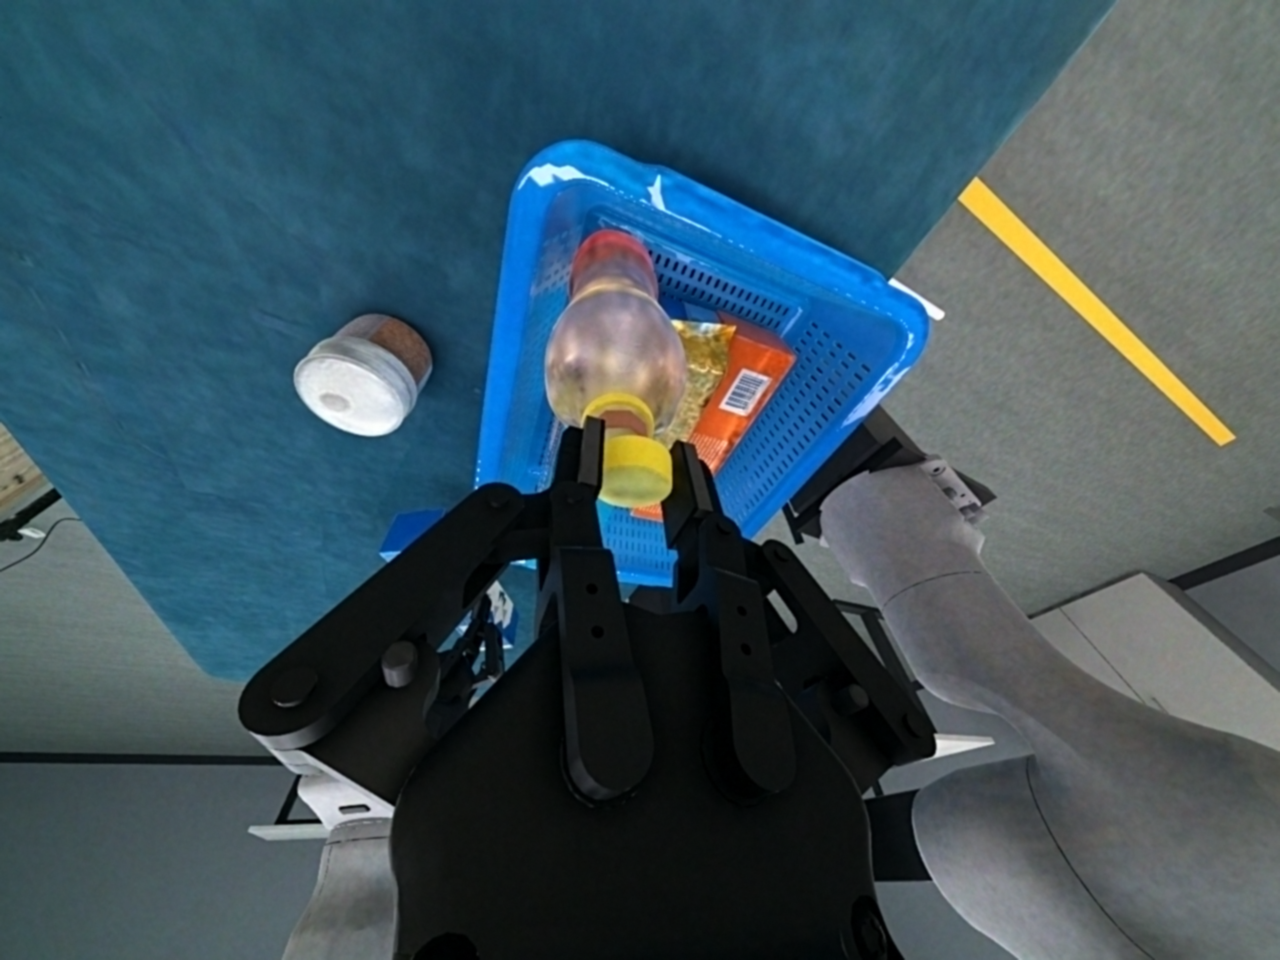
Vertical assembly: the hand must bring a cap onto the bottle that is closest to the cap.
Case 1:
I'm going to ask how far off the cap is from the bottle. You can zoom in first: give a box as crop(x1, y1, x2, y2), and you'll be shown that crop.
crop(560, 400, 690, 530)
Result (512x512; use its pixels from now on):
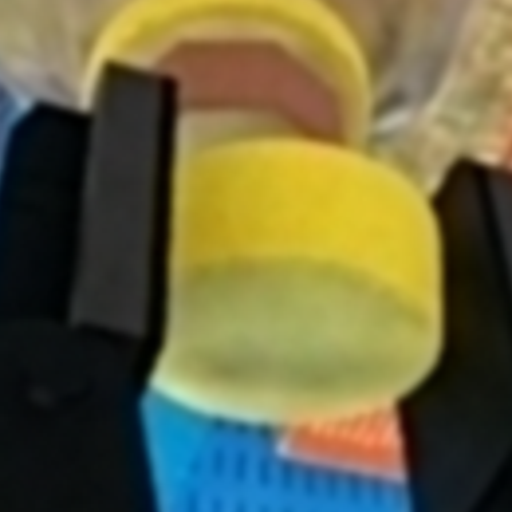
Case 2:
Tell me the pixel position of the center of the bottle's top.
(230, 191)
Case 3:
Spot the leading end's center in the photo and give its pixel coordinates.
(284, 230)
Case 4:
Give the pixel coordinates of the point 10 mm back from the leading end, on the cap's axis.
(281, 318)
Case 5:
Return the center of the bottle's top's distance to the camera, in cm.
15.0 cm
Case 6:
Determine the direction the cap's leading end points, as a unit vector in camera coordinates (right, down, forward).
[0.02, -0.84, 0.54]
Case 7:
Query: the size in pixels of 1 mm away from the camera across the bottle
7.8
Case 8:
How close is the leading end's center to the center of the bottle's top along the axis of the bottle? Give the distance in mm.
7 mm
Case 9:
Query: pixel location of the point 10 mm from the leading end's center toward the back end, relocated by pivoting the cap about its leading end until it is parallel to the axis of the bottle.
(289, 302)
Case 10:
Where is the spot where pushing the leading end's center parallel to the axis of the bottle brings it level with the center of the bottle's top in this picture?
(281, 185)
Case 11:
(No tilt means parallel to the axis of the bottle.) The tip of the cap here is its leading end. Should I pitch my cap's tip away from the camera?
Yes.
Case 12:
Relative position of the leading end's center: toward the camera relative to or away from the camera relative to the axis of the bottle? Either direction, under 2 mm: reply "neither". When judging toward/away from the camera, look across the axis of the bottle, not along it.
neither
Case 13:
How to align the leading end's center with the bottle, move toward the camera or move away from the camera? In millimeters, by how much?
0 mm
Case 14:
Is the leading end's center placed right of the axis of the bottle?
yes
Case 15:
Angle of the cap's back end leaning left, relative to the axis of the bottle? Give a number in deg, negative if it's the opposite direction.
4.8
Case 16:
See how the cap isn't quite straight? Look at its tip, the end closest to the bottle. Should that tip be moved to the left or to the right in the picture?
Left
